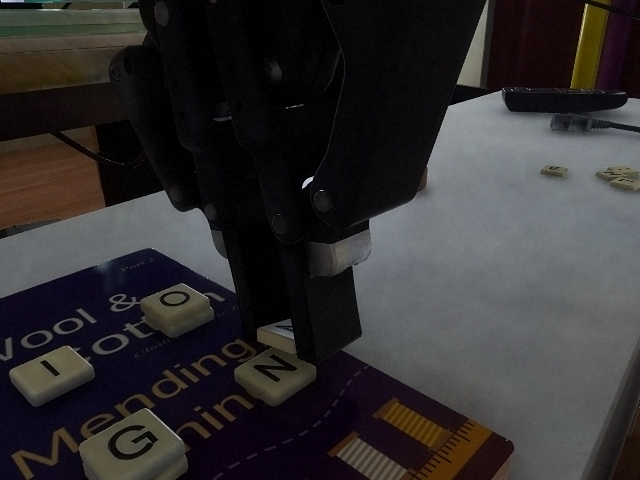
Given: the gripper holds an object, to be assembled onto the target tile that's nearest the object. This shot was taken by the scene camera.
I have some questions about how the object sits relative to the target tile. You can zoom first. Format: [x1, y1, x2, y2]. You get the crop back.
[230, 250, 420, 440]
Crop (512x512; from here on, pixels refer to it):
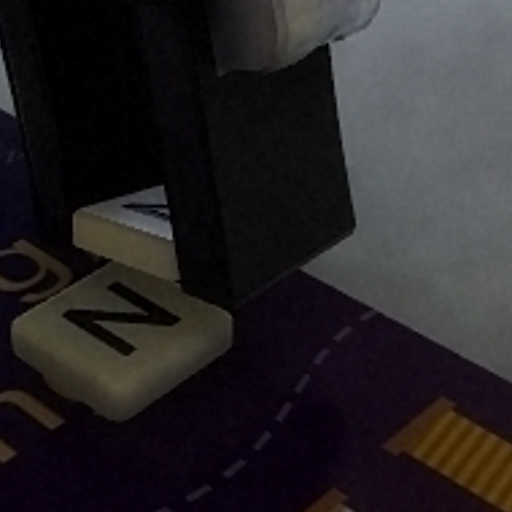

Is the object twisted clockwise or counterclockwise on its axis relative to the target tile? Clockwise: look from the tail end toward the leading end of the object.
Clockwise

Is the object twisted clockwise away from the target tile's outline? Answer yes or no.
Yes

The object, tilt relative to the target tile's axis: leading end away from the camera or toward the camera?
Toward

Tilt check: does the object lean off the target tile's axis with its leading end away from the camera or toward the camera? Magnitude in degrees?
Toward, 15°
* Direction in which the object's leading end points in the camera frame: [0.03, 0.99, 0.14]

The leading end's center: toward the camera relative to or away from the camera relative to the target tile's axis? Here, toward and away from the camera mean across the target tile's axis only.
Away

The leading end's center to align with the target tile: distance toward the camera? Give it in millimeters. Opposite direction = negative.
6.4

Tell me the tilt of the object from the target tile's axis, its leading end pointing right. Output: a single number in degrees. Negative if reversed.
0
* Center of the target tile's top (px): (121, 316)
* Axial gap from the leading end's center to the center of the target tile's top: 5.4 mm
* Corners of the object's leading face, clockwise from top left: (67, 245), (188, 207), (295, 240), (173, 284)
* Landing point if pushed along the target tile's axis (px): (182, 280)
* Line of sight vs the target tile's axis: 53°
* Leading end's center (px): (181, 242)
